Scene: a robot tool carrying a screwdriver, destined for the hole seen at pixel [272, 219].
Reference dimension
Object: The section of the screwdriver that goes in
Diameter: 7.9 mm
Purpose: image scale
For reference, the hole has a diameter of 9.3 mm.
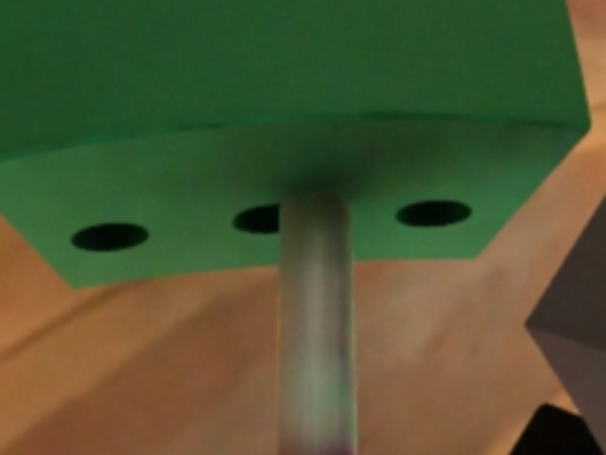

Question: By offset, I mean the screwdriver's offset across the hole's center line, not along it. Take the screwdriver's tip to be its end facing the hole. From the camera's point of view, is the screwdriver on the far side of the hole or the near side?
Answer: The near side
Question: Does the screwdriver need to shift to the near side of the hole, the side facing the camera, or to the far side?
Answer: far
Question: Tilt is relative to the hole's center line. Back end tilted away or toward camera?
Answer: toward
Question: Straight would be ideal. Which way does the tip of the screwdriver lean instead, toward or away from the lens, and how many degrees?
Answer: Away from the lens, 10.1°
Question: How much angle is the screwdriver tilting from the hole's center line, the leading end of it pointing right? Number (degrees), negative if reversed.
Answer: 3.9
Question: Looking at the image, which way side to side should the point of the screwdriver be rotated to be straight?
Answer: Left
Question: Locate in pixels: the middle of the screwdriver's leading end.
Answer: [315, 208]
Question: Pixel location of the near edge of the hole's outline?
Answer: [269, 204]
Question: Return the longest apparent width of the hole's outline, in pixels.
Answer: 80 px
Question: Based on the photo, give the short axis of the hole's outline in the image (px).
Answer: 28 px
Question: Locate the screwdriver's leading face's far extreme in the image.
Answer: [315, 226]
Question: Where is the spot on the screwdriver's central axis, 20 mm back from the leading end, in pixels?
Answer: [316, 377]
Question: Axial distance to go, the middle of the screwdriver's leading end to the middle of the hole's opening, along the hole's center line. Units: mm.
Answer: 1.9 mm
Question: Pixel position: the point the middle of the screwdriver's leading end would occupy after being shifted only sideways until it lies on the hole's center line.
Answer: [273, 234]
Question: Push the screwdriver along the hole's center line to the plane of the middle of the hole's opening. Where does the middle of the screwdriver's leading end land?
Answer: [314, 193]
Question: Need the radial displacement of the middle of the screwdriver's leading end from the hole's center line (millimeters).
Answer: 8.6 mm
